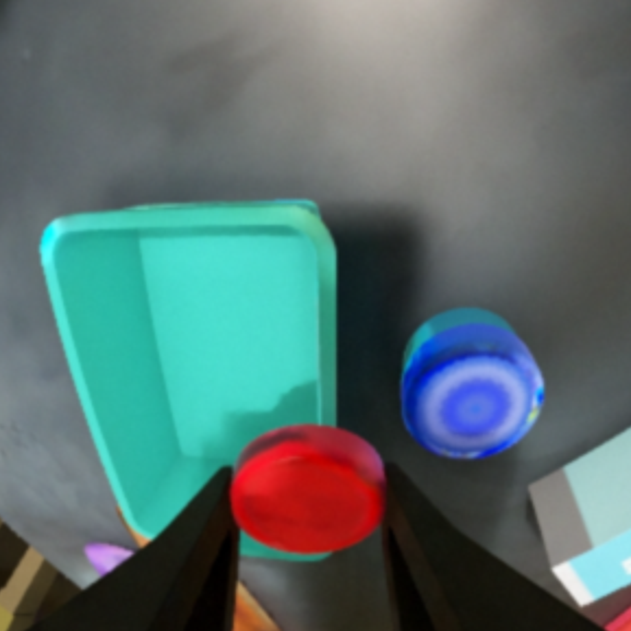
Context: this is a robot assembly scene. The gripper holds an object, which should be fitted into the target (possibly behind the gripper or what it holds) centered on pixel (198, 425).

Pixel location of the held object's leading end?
(308, 479)
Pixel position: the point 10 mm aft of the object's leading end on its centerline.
(308, 512)
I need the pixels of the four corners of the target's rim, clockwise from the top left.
(47, 231), (317, 224), (323, 556), (139, 532)
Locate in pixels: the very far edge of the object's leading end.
(288, 523)
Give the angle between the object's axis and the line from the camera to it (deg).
47 degrees
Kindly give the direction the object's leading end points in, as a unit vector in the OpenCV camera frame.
[-0.02, -0.46, 0.89]
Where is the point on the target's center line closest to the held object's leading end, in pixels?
(188, 447)
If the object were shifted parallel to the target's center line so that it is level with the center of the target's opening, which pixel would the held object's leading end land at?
(312, 455)
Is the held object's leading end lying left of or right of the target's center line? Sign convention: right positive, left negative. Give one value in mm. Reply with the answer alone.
+29.1
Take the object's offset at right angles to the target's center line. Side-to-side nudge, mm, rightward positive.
-29.1 mm
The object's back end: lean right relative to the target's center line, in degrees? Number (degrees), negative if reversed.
+7
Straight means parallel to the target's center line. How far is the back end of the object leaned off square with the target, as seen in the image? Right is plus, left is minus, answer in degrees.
7°
